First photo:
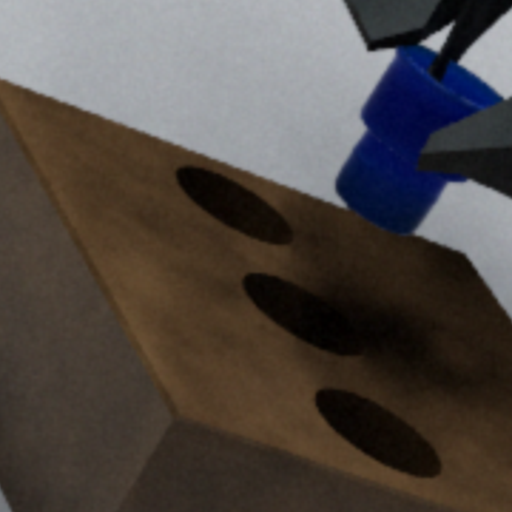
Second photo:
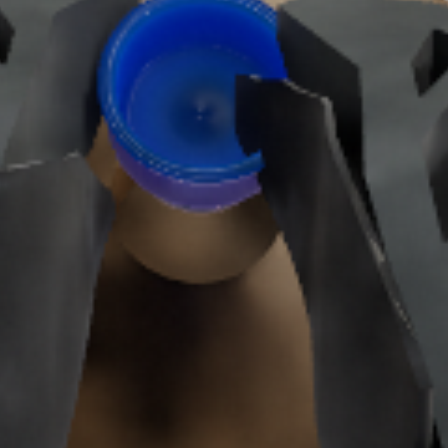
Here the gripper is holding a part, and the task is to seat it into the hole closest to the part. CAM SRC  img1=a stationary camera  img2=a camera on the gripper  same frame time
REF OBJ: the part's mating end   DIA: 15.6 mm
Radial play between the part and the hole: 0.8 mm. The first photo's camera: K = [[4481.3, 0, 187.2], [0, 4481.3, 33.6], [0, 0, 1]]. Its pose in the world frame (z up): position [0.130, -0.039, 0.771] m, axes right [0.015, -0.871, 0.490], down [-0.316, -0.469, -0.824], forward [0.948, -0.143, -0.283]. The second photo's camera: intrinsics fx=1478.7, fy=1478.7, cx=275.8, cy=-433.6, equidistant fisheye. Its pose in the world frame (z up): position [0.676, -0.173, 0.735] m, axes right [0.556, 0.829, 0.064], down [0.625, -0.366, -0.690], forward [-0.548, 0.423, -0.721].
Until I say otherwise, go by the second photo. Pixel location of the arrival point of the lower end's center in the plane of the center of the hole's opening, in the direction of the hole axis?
(196, 209)

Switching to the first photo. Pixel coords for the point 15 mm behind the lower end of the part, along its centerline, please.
(436, 111)

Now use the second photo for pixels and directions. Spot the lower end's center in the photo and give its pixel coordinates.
(199, 155)

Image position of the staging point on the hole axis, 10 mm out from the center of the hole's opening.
(199, 165)

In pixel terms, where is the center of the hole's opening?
(197, 200)

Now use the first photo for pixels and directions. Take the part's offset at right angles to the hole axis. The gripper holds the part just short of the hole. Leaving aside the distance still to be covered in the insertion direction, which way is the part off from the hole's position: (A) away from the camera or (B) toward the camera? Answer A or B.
A

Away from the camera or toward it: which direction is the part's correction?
Toward the camera.

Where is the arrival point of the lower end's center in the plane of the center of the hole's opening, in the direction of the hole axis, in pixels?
(307, 314)

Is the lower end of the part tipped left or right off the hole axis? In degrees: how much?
left, 1 degree

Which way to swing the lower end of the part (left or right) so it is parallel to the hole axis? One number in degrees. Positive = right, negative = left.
1

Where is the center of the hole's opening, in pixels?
(303, 314)

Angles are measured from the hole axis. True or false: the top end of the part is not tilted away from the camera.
False

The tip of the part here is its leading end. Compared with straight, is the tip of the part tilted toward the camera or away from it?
The tip is tilted 3° toward the camera.

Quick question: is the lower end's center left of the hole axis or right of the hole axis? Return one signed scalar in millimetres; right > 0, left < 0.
0.4

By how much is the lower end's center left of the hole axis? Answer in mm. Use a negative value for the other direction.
-0.4

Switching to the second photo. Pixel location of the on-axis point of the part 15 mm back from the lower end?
(203, 99)

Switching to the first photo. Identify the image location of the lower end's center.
(370, 212)

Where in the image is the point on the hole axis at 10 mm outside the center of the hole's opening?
(344, 247)

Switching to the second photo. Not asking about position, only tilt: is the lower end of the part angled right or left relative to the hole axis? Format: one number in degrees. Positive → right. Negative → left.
0

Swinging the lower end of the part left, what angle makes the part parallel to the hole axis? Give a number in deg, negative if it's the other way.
0
